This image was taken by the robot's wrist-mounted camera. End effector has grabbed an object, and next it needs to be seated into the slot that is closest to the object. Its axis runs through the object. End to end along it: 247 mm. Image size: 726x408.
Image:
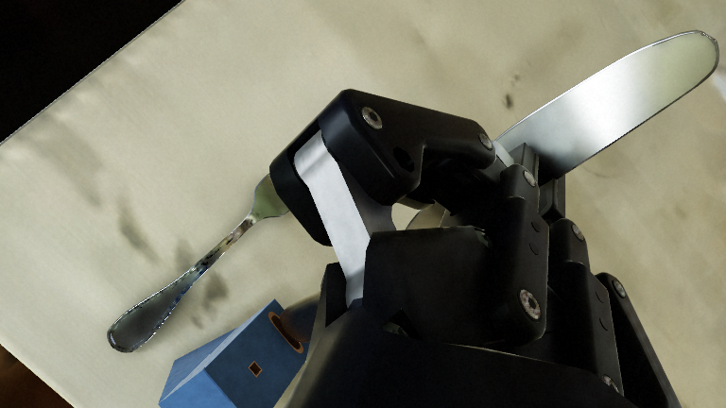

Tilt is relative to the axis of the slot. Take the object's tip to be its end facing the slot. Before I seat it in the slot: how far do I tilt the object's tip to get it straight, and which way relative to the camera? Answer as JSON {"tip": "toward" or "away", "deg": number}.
{"tip": "toward", "deg": 22}
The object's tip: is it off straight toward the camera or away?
Away, by 22°.
